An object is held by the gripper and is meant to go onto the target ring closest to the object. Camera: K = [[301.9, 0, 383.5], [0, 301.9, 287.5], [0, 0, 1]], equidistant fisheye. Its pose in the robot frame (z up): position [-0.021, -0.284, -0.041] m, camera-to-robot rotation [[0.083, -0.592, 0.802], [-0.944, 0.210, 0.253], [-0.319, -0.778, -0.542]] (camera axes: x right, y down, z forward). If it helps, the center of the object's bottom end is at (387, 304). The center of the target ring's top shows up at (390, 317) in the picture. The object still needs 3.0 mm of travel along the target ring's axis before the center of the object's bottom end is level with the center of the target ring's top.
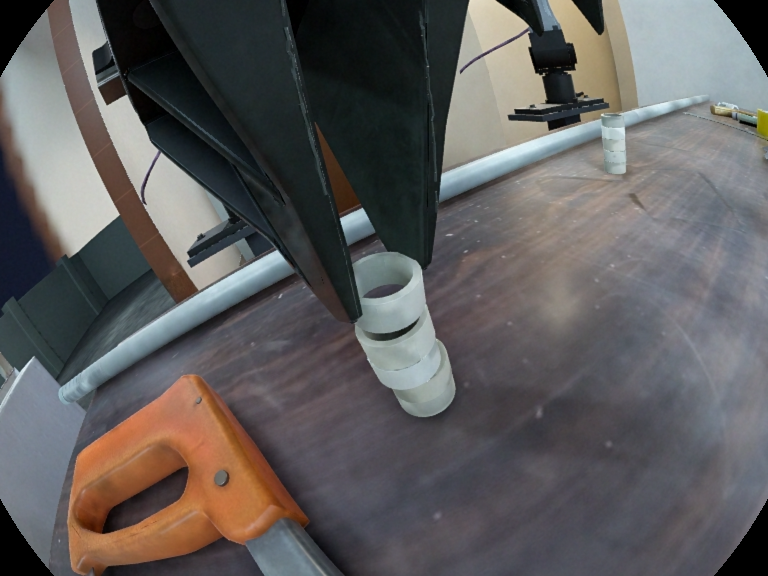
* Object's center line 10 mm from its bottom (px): (380, 276)
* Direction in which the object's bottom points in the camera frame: [0.19, 0.75, 0.63]
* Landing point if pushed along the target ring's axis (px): (390, 312)
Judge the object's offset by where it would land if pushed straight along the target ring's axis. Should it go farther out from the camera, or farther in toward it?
Farther in toward the camera, 2.1 mm.
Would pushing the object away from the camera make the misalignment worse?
Yes
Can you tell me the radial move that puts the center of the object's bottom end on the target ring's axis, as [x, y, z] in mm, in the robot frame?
[-2.2, 0.0, 0.0]
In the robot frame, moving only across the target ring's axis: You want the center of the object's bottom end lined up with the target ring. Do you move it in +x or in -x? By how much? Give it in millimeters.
-x, 2.2 mm
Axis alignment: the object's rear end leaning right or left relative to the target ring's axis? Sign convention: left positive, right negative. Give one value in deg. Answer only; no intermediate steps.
-6
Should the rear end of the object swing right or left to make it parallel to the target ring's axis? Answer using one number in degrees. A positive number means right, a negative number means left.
-6
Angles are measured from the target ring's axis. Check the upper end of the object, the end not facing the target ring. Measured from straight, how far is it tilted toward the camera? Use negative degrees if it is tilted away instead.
7°
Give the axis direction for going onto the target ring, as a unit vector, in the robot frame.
[0.00, 0.00, -1.00]
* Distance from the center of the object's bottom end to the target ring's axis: 2.2 mm
